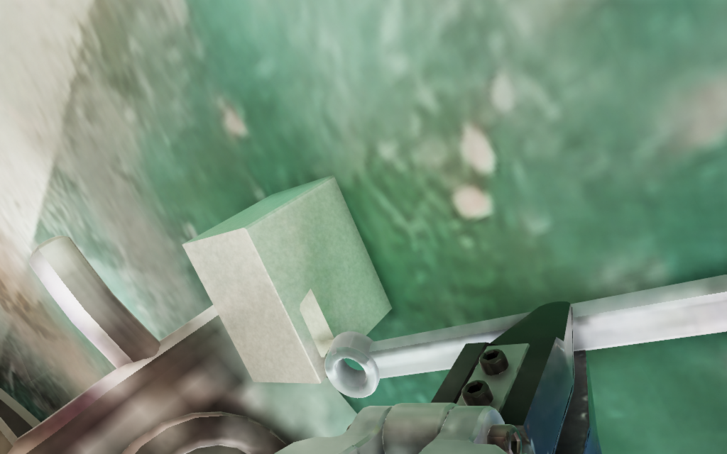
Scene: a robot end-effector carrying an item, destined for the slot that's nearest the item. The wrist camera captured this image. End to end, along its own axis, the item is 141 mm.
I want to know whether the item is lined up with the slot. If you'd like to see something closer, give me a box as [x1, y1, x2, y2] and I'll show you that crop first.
[210, 154, 510, 454]
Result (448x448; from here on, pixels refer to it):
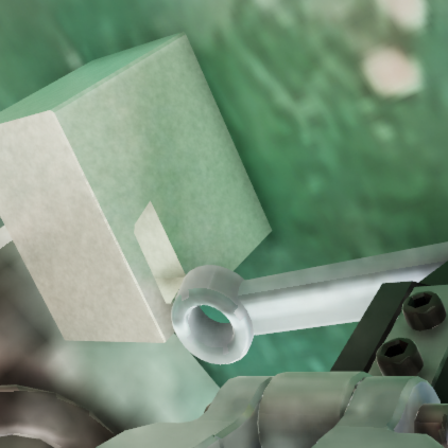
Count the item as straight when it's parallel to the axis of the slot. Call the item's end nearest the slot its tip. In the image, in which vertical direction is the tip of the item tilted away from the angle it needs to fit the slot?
Down
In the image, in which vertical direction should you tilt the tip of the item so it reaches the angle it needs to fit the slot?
Up
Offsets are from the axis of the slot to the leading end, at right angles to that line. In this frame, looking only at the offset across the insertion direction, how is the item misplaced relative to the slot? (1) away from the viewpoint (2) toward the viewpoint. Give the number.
1
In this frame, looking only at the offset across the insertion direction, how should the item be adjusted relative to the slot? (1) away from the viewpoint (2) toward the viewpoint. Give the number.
2
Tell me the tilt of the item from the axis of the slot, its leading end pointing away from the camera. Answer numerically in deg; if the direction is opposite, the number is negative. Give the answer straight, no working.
-11
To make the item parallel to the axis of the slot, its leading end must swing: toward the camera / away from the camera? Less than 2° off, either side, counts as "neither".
Away
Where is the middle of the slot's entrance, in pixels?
[158, 253]
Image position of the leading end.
[178, 323]
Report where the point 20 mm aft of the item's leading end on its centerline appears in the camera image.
[259, 310]
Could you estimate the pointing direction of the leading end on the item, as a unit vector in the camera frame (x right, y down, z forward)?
[-0.85, 0.25, 0.47]
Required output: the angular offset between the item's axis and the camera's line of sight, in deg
56
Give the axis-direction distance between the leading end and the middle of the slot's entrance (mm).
2
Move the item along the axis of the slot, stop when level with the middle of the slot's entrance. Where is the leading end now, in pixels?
[171, 323]
